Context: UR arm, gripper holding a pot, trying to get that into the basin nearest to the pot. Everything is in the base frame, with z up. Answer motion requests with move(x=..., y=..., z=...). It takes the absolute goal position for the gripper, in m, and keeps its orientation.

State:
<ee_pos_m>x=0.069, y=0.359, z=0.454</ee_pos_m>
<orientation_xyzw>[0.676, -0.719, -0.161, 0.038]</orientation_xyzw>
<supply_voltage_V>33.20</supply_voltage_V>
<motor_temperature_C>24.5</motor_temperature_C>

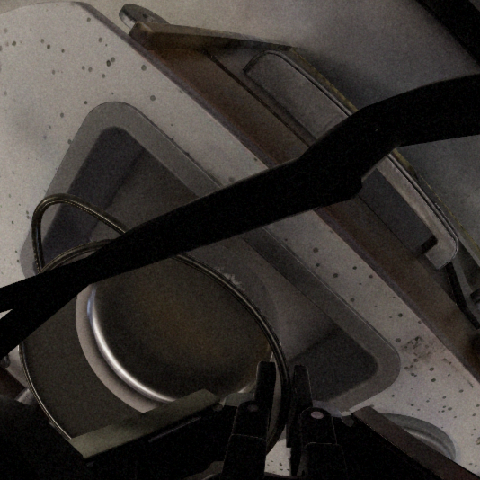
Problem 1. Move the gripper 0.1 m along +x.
move(x=0.169, y=0.359, z=0.454)
